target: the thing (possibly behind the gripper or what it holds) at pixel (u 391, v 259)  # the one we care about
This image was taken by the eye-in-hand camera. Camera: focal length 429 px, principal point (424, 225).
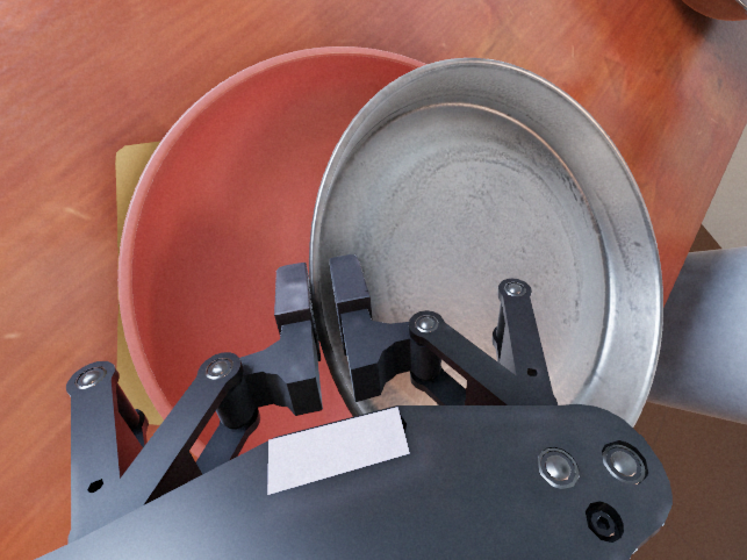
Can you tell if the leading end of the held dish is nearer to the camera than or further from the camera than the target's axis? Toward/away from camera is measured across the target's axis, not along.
Further

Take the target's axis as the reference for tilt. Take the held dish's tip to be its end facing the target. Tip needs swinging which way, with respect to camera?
Away from the camera.

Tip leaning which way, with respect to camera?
Toward the camera.
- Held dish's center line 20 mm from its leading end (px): (526, 263)
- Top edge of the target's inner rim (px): (358, 53)
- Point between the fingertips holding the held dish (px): (321, 282)
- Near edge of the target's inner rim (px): (130, 299)
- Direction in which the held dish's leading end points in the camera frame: [-0.48, 0.18, 0.86]
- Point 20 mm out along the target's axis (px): (415, 253)
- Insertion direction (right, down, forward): [-0.43, 0.16, 0.89]
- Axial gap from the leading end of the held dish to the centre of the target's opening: 0.0066 m
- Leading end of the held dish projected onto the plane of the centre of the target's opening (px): (478, 270)
